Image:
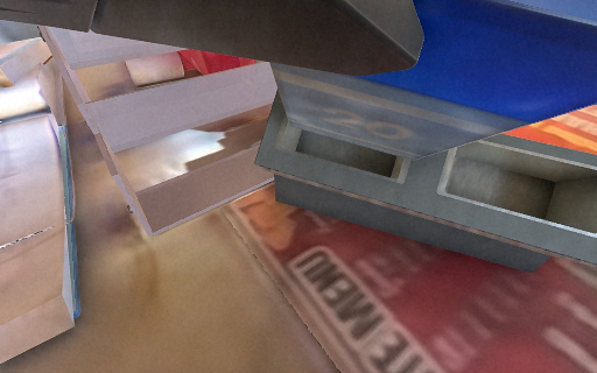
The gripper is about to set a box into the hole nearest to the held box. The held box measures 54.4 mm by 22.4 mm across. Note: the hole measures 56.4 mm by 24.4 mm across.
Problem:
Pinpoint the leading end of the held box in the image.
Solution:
[358, 117]

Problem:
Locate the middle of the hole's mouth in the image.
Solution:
[343, 137]

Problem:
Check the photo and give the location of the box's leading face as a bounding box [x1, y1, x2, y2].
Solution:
[289, 75, 430, 161]

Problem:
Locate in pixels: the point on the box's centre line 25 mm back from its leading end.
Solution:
[372, 96]

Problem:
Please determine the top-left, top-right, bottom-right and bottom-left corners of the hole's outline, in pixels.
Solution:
[294, 99], [413, 127], [397, 179], [279, 147]

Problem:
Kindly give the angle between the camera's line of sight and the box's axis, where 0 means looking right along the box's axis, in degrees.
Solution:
18

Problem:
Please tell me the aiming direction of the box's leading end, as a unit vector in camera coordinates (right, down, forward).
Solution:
[0.05, 0.02, 1.00]

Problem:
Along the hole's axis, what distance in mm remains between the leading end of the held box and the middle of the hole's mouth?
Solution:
Hard to tell from nearly end-on: probably 9 to 23 mm. A side view would settle it.

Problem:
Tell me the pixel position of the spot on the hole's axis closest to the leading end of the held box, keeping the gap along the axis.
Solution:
[342, 130]

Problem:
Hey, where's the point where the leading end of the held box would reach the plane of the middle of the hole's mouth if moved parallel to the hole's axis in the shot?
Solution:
[357, 126]

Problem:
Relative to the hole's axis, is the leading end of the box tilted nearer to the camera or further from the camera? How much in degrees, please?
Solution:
4 degrees further

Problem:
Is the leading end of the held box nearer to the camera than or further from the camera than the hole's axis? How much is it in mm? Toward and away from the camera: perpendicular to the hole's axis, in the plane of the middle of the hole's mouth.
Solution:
5.2 mm further

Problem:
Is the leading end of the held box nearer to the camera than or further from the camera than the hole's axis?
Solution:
Further

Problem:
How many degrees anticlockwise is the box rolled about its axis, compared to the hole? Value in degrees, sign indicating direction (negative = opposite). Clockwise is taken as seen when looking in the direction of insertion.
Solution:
1

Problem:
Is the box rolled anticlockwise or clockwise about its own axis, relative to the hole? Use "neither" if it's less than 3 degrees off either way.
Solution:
neither

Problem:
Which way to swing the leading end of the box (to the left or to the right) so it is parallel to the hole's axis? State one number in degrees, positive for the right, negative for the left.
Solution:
8

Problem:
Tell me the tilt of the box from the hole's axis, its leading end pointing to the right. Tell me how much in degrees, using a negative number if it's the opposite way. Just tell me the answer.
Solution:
-8

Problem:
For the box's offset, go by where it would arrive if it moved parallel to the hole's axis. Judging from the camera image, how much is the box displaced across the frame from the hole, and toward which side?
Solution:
6.5 mm toward the right

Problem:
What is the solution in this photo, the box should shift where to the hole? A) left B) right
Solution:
A
